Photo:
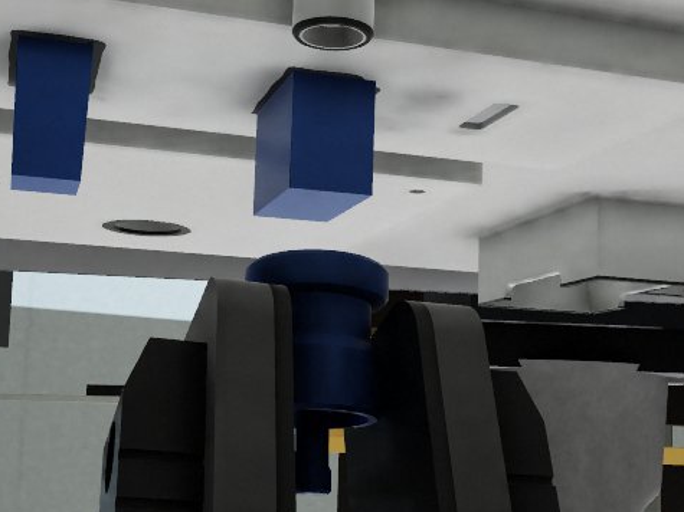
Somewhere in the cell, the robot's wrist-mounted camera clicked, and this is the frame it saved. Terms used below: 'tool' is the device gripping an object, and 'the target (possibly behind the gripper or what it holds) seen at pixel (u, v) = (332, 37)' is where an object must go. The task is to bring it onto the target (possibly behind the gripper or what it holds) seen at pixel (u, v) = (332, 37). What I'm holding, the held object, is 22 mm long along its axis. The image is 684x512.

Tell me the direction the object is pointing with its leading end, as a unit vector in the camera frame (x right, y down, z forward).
[0.02, -0.96, 0.27]
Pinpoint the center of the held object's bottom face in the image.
(317, 270)
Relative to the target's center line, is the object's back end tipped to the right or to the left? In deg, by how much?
0 degrees
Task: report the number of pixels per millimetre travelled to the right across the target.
9.8
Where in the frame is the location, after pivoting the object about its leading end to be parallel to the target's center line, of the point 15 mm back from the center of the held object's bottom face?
(312, 421)
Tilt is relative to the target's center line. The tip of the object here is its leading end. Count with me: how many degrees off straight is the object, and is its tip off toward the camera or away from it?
9 degrees, away from the camera.
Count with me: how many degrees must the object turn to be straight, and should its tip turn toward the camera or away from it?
9 degrees, toward the camera.
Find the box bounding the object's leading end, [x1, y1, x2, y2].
[245, 247, 389, 290]
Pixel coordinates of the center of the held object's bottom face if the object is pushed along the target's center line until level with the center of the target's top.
(324, 37)
